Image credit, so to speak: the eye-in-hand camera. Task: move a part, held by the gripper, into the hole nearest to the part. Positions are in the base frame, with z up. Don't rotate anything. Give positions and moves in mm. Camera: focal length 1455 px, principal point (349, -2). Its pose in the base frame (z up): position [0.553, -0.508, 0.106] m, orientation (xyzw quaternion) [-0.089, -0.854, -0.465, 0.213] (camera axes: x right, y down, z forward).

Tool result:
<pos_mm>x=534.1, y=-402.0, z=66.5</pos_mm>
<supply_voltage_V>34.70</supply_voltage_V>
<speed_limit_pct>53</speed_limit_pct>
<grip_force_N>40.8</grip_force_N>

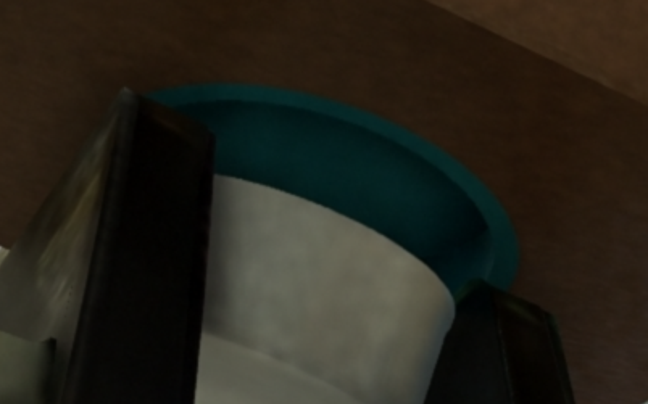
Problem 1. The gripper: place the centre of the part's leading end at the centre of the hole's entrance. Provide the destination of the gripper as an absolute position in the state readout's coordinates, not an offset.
x=531.3, y=-398.5, z=62.9
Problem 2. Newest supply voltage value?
34.70 V
